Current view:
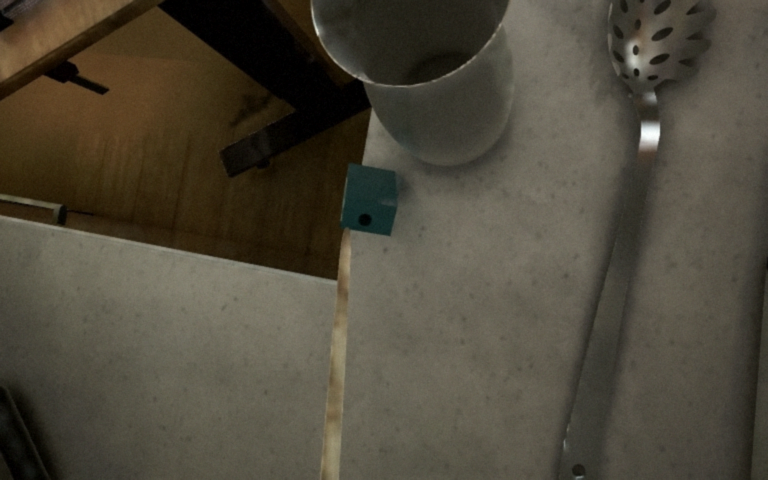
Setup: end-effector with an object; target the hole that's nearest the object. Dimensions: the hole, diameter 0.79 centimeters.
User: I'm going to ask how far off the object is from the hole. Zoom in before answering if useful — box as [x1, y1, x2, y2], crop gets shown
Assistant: [290, 170, 390, 270]
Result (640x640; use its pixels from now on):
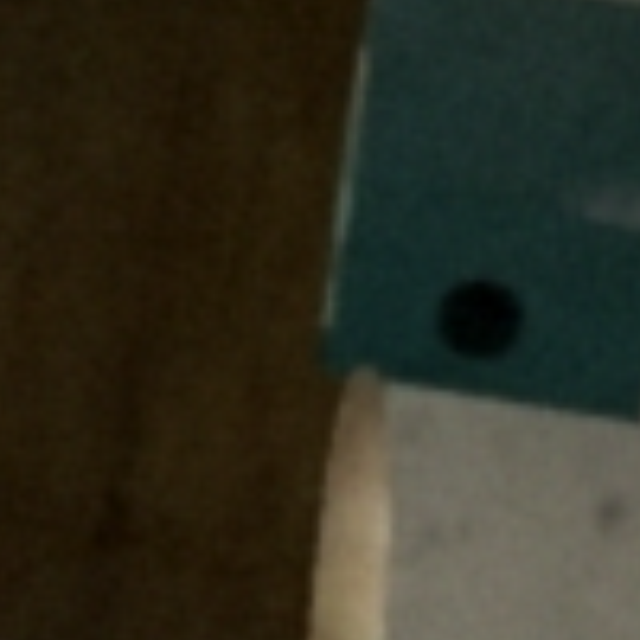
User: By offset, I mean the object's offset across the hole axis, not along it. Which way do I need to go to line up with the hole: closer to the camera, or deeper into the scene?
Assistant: Closer to the camera.
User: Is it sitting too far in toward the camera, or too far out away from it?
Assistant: Too far out away from it
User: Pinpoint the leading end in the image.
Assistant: x=365, y=375
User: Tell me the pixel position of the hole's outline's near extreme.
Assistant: x=483, y=280
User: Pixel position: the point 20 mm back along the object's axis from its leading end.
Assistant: x=356, y=501
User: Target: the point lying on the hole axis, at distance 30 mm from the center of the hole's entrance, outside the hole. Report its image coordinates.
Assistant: x=473, y=505
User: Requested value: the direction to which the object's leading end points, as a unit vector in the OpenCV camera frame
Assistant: [-0.02, -0.54, 0.84]
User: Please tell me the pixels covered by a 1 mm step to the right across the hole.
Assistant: 11.2
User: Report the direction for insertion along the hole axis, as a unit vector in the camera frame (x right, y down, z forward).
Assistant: [-0.01, -0.54, 0.84]
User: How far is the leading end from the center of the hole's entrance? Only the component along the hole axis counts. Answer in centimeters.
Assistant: 0.72 cm
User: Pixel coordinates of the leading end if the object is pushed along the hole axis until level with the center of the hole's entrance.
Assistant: x=369, y=334
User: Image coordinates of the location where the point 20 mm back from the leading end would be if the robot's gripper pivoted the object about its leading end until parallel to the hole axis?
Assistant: x=353, y=501
